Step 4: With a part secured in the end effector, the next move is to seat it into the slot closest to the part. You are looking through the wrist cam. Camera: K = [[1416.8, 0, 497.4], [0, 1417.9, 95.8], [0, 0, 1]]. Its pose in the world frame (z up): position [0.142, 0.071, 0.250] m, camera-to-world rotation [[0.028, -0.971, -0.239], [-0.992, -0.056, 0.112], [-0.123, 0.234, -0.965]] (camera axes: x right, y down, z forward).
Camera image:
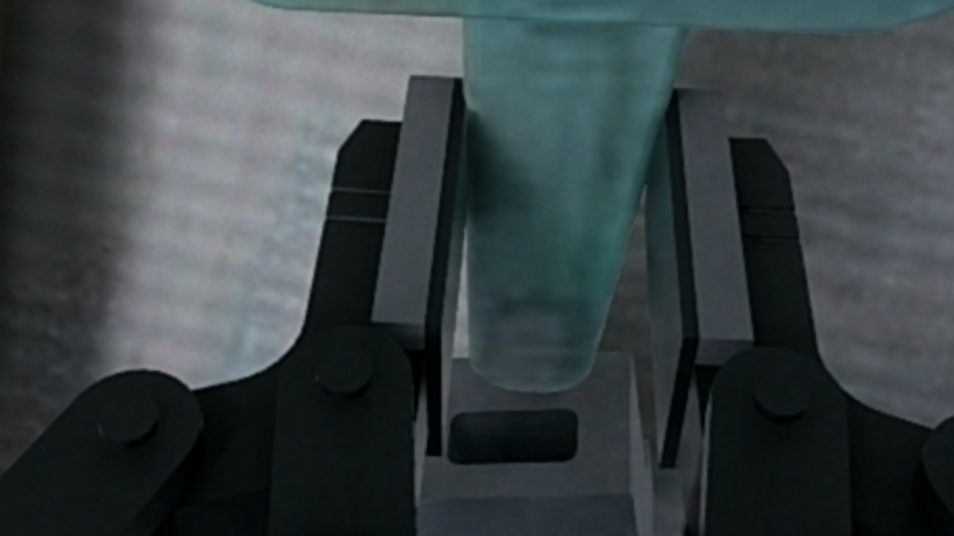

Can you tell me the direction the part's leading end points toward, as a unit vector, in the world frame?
[-0.80, 0.10, -0.59]
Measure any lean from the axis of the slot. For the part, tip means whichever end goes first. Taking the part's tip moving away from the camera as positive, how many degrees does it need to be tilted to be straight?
-13.4°
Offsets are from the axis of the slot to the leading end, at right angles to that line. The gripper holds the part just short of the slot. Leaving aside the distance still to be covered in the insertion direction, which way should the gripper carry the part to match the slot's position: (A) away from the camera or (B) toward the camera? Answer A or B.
A
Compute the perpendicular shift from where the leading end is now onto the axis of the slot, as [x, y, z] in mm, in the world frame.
[1.0, 5.6, -3.5]
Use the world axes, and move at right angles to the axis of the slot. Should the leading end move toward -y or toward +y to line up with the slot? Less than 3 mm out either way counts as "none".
+y
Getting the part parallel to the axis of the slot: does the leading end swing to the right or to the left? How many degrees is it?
8.4 deg right
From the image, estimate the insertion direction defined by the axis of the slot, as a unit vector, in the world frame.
[-0.90, -0.11, -0.43]
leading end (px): (529, 368)
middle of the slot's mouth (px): (512, 436)
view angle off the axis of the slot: 38.5 deg
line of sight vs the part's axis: 28.9 deg
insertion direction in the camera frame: [0.14, 0.77, 0.62]
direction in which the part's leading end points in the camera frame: [-0.04, 0.64, 0.77]
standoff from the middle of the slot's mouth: 21 mm
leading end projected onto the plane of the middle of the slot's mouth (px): (545, 455)
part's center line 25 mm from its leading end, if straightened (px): (507, 246)
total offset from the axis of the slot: 7 mm
